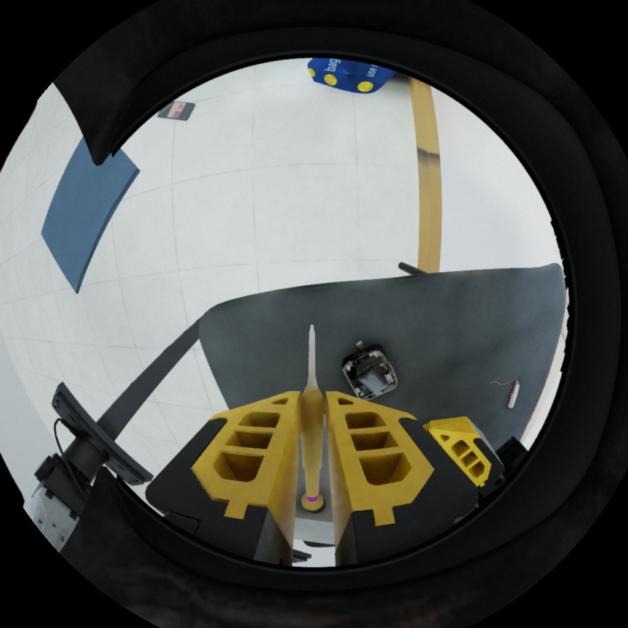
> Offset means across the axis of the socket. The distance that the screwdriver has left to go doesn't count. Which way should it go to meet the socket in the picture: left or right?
Right

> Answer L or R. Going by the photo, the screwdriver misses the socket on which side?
L
